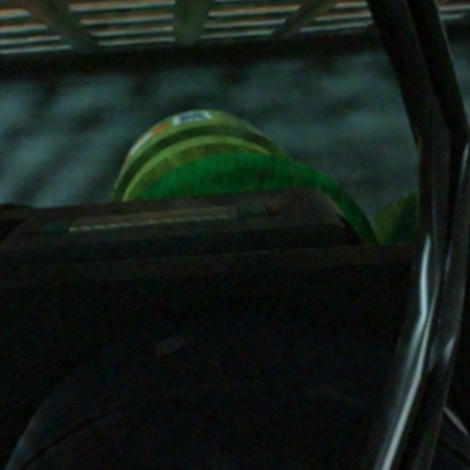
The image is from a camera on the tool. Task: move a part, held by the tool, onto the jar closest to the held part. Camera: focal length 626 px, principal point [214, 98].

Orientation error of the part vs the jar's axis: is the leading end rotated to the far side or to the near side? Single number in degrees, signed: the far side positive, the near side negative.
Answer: -15

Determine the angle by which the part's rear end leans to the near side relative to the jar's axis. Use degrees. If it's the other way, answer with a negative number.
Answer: -15

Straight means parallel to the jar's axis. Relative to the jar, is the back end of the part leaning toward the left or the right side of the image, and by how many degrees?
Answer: Toward the left side, 11 degrees
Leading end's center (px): [242, 276]
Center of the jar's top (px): [218, 248]
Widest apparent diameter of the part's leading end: 274 px
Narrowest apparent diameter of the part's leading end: 230 px
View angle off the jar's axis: 17°
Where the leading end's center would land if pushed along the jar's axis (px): [232, 248]
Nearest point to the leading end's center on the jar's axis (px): [226, 276]
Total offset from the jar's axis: 0.0039 m
